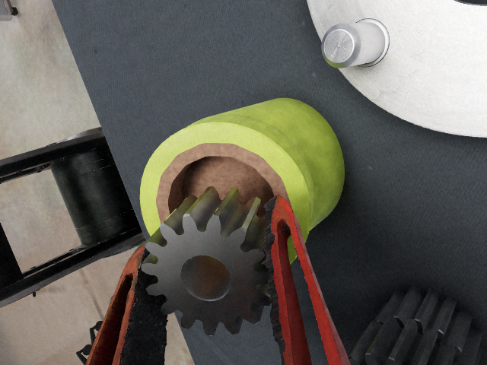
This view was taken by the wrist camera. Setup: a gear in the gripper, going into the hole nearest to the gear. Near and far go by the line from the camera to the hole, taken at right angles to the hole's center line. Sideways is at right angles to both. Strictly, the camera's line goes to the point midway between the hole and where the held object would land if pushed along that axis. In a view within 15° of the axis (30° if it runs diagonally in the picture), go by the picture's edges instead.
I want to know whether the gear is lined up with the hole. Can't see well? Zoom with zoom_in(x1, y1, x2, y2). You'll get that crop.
zoom_in(120, 60, 390, 330)
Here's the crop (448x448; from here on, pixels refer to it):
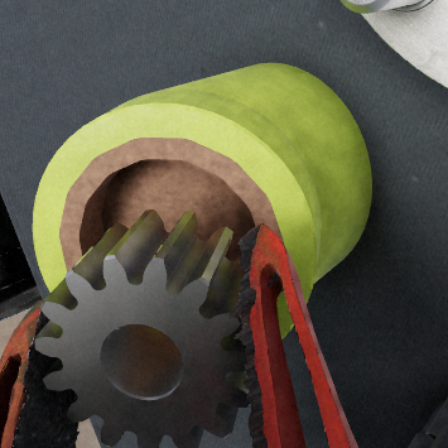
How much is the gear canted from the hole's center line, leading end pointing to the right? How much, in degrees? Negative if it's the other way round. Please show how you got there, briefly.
Leading end at (175, 299)
20 mm back along its center line: (149, 347)
If it were straight, that would be at (148, 347)
The difference has a component of 0.7 px to the right
At about 5.3 px/mm, that's 0.7 / 5.3 = 0.1 mm
Its rear end leans asin(0.1 / 20) = 0° that way
Answer: 0
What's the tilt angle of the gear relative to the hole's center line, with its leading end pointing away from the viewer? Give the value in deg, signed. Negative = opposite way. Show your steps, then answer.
Leading end at (175, 299)
20 mm back along its center line: (149, 347)
If it were straight, that would be at (148, 347)
The difference has a component of 0.4 px toward the viewer
At about 4.43 px/mm, that's 0.4 / 4.43 = 0.1 mm
Its rear end leans asin(0.1 / 20) = 0° that way
Answer: 0
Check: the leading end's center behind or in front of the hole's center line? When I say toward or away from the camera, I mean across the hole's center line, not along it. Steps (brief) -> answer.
Leading end at (175, 299), hole at (168, 249)
Gap along the axis ≈ 10.7 mm
Pushed straight in, it lands at (186, 279)
Its miss has a component of 15.0 px away from the viewer
Scale that way ≈ 3.85 px/mm
Offset = 15.0 / 3.85 = 3.9 mm
Answer: Behind
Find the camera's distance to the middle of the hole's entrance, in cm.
15.3 cm
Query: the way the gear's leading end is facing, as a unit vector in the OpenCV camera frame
[0.20, -0.32, 0.93]
